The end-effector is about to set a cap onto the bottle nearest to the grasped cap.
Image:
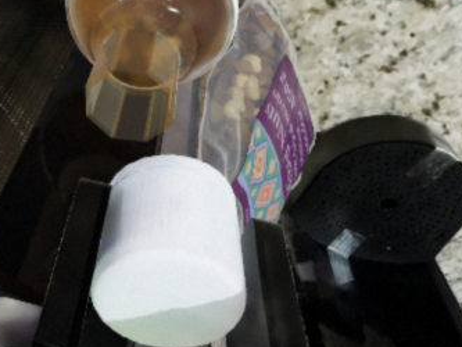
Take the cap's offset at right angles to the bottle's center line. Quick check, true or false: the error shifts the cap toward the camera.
False
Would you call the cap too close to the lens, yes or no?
No
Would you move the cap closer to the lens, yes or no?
Yes
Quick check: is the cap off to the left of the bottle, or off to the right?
It's off to the right.
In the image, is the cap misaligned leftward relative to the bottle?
No
